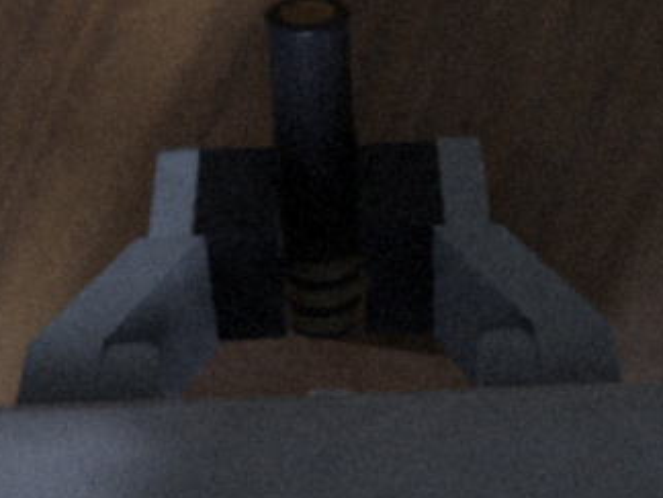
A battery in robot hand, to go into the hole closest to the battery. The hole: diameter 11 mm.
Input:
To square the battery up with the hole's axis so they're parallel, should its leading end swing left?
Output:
no
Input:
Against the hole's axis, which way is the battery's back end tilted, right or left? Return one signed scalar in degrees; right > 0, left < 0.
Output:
+7
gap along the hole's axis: 8.6 mm
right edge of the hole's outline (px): (364, 403)
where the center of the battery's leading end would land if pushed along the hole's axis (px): (337, 379)
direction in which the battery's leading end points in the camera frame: [0.04, 0.87, 0.50]
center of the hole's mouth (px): (322, 412)
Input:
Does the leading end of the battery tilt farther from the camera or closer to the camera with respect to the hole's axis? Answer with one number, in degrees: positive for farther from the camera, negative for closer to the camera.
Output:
+8
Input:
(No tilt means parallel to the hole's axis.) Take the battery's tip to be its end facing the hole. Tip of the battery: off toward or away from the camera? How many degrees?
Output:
Away, 8°
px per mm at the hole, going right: 7.9
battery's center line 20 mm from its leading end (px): (317, 191)
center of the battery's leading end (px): (325, 323)
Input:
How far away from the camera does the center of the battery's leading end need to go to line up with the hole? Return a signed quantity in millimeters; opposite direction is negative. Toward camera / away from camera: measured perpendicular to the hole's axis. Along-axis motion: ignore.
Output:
-7.1
